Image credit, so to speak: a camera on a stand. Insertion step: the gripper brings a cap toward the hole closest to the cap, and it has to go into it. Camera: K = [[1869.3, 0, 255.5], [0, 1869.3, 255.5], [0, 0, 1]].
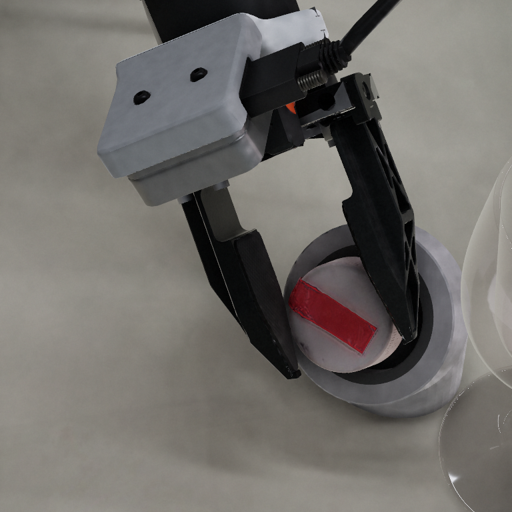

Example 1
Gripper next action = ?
Shift the cap 2 mm down in the image. Then push it straight in.
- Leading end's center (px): (354, 312)
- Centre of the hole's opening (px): (366, 314)
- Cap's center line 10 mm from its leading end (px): (344, 316)
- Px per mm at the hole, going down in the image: 2.8
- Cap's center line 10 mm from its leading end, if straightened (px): (344, 315)
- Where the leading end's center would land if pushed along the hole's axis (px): (362, 309)
